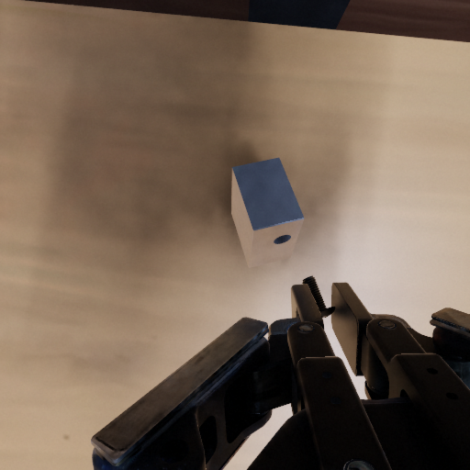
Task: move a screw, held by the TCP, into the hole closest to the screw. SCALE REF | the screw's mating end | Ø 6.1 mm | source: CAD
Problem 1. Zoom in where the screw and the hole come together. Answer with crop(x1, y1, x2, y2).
crop(240, 200, 390, 350)
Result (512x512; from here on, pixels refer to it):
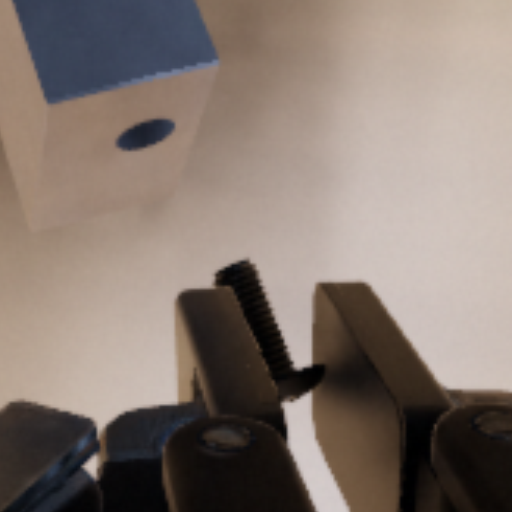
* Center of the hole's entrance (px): [145, 134]
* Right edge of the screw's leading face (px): [253, 257]
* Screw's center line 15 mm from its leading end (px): [273, 377]
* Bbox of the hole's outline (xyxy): [115, 118, 175, 150]
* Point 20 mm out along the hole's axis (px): [194, 267]
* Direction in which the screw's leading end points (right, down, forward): [-0.30, -0.90, 0.31]
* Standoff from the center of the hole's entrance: 21 mm
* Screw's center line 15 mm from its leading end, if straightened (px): [272, 374]
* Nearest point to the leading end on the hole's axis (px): [196, 273]

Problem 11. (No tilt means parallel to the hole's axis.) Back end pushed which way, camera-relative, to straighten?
Toward the camera.

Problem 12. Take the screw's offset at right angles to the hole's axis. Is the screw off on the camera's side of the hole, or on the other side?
the other side

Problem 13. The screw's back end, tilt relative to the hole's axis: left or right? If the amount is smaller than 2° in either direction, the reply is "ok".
ok
